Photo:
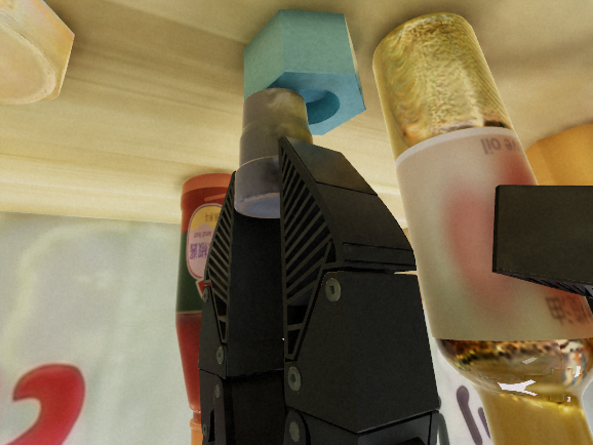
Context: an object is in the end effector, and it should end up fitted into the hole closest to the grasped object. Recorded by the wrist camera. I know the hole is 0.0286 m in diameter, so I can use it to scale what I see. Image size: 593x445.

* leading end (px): [273, 106]
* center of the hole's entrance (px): [306, 108]
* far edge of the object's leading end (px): [276, 122]
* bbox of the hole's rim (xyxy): [274, 88, 340, 125]
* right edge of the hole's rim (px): [340, 105]
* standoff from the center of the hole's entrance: 0.7 mm
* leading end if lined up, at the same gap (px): [307, 109]
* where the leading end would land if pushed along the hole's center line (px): [273, 104]
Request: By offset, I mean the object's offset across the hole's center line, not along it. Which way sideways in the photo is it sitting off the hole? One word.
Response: left
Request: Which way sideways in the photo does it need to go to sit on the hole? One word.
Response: right
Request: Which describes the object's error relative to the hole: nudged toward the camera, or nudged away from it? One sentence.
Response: It's nudged toward the camera.
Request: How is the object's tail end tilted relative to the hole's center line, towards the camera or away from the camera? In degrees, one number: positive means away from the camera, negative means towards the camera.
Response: 1
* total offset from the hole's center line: 14.8 mm
